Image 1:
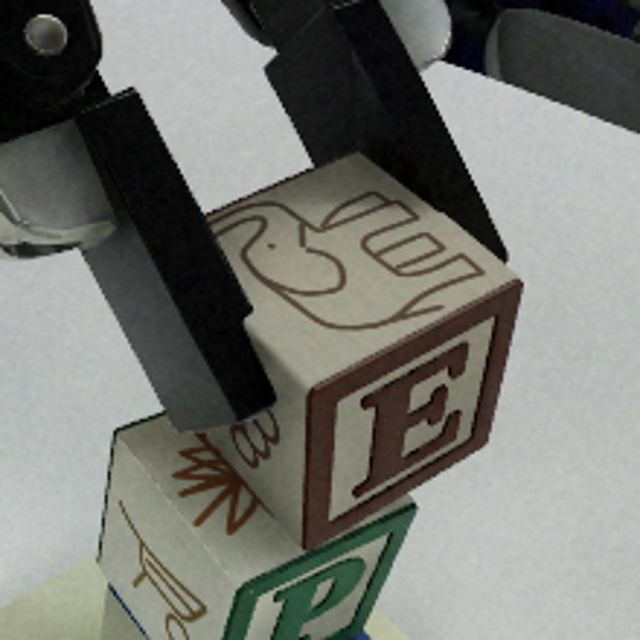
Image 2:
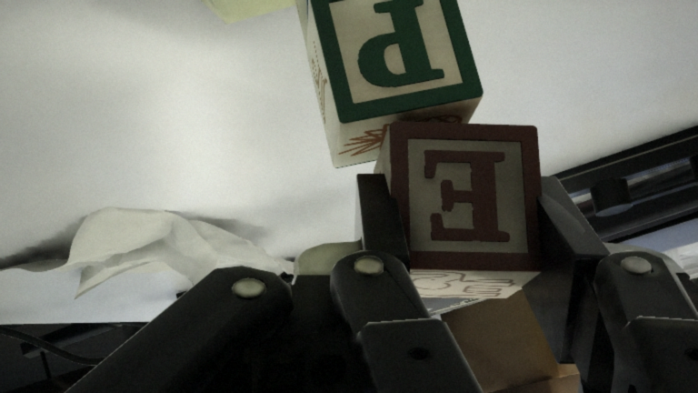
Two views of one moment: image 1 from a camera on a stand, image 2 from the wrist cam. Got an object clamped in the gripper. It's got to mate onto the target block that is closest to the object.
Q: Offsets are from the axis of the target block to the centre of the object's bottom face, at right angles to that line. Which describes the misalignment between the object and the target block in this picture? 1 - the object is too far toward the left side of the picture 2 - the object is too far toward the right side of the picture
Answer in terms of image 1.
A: 2

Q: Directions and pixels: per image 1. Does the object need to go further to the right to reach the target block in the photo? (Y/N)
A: N

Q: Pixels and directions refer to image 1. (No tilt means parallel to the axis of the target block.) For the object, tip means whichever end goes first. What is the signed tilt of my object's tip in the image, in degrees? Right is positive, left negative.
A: 9.4°

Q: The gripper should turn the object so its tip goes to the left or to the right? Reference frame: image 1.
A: So the tip goes to the left.

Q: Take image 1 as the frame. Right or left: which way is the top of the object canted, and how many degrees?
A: Left, 9.4 degrees

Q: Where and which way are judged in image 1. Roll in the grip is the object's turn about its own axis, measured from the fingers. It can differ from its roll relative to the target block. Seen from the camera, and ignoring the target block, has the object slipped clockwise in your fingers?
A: Yes

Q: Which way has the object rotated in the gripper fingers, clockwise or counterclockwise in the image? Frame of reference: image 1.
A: Clockwise

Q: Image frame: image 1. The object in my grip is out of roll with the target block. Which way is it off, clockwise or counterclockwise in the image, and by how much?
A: Clockwise, by 1.5°.

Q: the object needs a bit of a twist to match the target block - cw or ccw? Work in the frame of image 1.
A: ccw

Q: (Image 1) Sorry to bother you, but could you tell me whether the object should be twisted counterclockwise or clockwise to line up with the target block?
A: Counterclockwise

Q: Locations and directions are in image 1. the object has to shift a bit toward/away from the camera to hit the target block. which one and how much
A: toward, 6 mm

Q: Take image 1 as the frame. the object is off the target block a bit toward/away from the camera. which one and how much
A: away, 6 mm

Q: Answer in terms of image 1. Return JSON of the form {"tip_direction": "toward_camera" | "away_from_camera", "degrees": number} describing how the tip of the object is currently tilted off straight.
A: {"tip_direction": "away_from_camera", "degrees": 9.1}

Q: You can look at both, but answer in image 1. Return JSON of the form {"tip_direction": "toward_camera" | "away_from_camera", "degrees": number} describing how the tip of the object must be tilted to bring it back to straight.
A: {"tip_direction": "toward_camera", "degrees": 9.1}

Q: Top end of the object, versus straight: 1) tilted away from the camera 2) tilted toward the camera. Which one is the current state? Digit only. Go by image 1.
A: 2
